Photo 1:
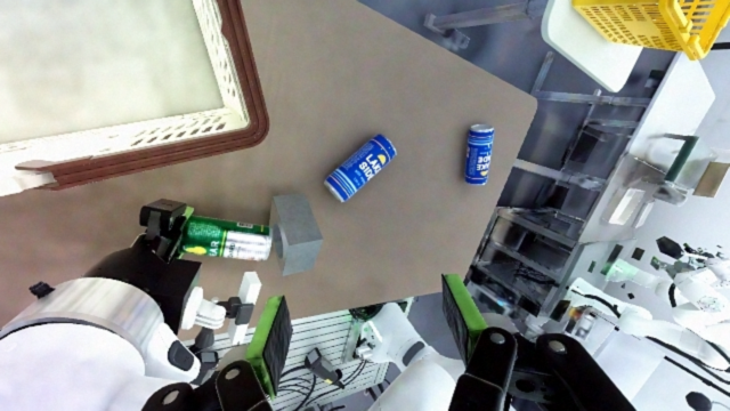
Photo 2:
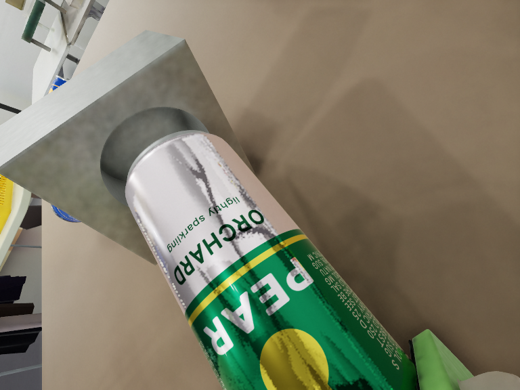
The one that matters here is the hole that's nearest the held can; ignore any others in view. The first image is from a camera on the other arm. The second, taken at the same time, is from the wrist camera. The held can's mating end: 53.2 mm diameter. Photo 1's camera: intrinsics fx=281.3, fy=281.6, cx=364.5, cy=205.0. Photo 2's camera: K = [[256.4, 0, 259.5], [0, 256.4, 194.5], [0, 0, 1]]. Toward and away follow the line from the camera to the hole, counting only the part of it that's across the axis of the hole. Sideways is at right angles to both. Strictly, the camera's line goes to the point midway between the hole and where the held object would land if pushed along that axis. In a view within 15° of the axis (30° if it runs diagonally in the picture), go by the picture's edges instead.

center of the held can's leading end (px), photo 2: (178, 170)

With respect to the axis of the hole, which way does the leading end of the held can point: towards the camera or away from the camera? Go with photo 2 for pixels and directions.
towards

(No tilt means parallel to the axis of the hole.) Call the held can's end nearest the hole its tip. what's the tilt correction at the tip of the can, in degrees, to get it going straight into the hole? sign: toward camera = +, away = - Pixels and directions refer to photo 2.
-17°
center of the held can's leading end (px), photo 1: (269, 243)

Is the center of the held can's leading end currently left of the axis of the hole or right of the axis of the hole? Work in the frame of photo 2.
right
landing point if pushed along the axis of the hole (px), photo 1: (277, 242)
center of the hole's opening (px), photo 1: (278, 241)
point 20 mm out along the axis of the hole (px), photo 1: (264, 243)

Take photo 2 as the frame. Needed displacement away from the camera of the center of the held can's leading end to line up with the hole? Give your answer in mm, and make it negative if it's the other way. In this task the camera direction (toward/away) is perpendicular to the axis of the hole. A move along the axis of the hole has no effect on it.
0.4
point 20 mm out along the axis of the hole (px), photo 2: (181, 181)
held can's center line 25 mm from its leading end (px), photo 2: (204, 208)
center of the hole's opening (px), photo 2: (164, 163)
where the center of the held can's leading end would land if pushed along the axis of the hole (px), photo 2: (168, 159)
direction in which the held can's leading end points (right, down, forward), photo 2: [-0.58, -0.71, 0.40]
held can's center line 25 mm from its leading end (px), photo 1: (252, 241)
